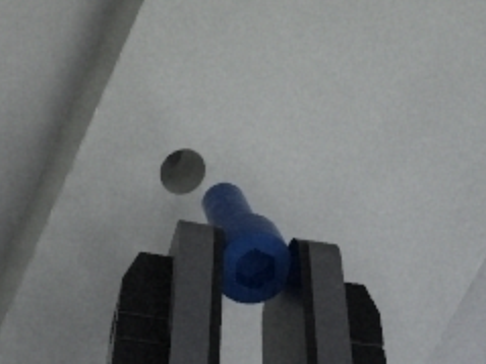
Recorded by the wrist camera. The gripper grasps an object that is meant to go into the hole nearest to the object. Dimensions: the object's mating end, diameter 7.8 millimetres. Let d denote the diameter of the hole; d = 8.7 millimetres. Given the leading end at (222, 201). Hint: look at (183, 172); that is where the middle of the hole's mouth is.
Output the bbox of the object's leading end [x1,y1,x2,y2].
[201, 181, 244, 221]
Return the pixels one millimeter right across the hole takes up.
5.1
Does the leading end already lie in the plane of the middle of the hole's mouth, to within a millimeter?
No
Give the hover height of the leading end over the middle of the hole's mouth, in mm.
12.5 mm
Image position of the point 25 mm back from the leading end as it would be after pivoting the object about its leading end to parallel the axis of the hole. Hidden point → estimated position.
(284, 259)
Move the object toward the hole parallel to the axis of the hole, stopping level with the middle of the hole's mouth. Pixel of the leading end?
(197, 178)
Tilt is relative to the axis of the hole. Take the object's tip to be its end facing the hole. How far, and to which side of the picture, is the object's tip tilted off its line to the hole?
12° to the right
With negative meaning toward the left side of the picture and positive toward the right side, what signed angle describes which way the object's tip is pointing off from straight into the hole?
+12°
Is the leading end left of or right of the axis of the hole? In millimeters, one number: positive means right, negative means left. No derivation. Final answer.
2.9
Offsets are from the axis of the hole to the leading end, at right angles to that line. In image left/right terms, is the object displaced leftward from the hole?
No
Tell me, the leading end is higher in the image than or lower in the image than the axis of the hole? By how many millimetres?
Lower, 1.7 mm
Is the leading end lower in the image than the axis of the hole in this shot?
Yes
